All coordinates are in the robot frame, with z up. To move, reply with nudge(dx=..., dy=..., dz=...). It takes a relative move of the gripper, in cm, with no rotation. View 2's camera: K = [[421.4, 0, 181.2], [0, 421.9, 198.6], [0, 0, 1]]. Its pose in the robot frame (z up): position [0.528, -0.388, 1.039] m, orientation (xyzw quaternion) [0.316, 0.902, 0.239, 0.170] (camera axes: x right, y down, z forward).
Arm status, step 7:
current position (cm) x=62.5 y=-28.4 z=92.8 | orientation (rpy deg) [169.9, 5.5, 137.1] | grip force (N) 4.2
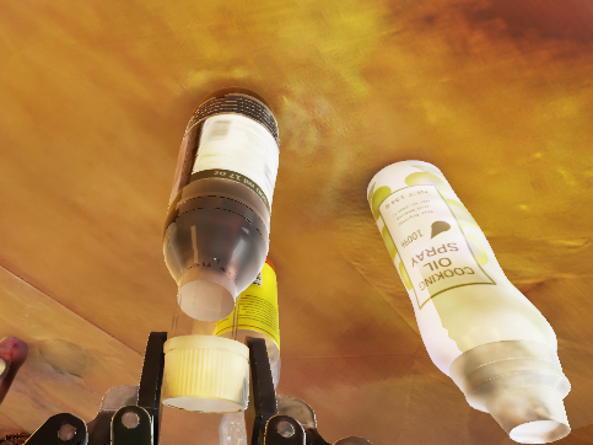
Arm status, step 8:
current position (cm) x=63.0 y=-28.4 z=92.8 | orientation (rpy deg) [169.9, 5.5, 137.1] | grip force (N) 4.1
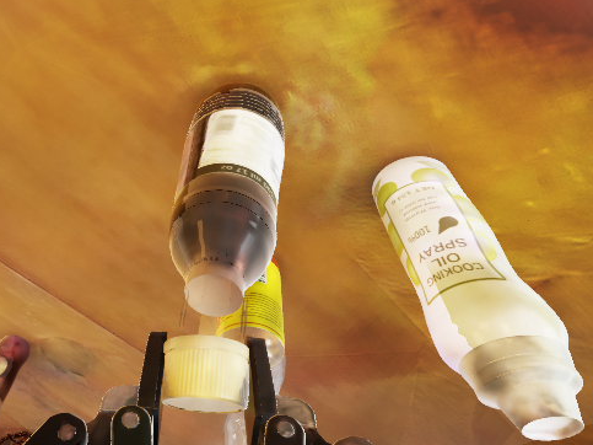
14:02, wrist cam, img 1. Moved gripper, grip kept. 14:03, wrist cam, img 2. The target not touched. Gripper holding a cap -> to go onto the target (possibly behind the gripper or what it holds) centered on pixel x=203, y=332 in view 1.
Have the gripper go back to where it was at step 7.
nudge(dx=-0.5, dy=0.0, dz=0.0)
